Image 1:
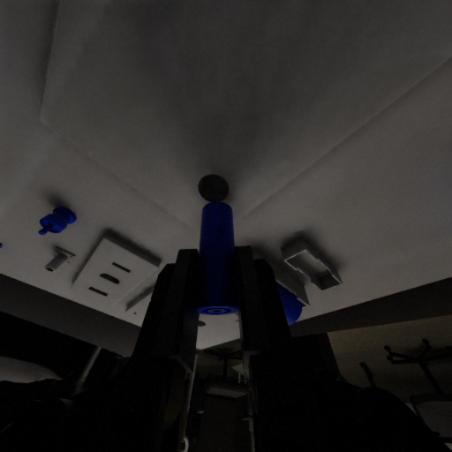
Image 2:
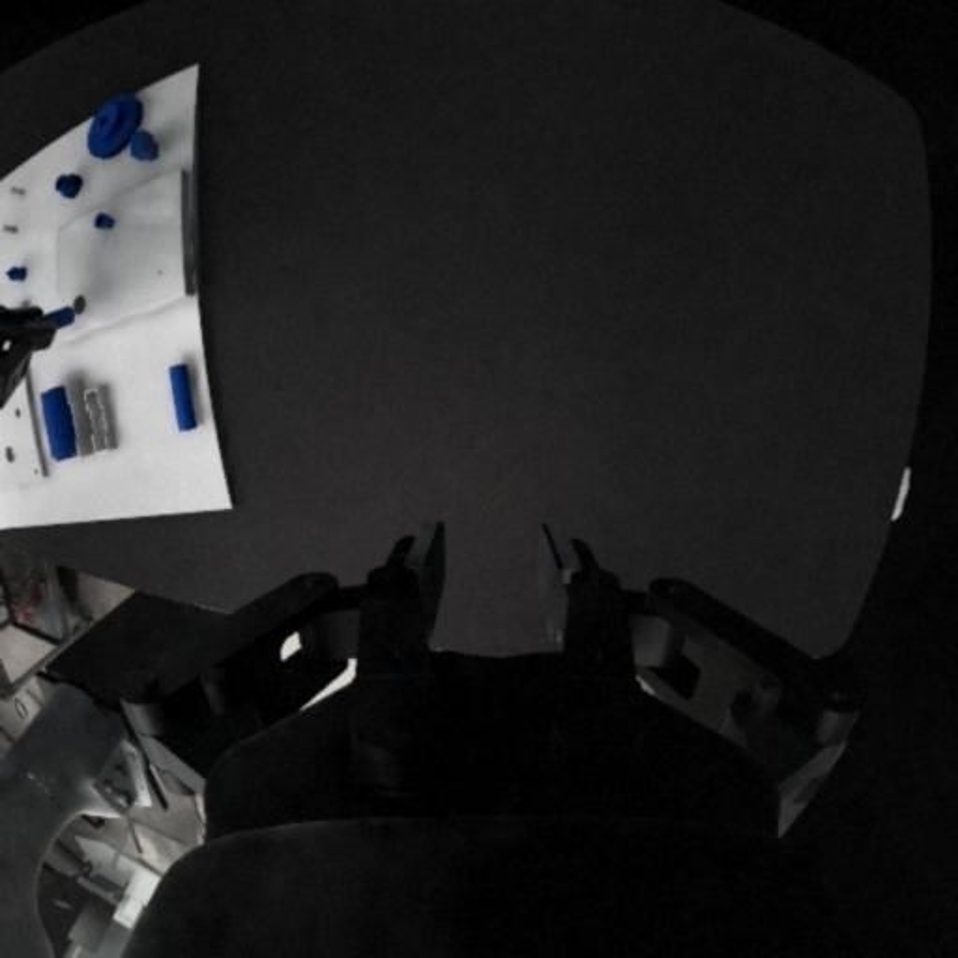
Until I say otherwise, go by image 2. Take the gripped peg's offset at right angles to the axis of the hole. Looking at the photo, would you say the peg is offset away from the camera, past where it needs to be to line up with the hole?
Yes
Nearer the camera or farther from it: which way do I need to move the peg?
Nearer the camera.
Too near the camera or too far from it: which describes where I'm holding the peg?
Too far from it.
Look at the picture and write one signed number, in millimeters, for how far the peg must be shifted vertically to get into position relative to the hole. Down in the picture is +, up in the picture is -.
-9 mm
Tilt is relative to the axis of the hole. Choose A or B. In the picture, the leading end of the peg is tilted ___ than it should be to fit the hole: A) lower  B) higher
B
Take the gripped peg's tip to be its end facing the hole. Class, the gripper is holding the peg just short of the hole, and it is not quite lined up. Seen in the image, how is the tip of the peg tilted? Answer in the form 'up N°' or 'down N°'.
up 15°
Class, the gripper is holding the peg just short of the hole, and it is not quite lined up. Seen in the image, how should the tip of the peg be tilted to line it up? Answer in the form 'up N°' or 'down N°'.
down 15°
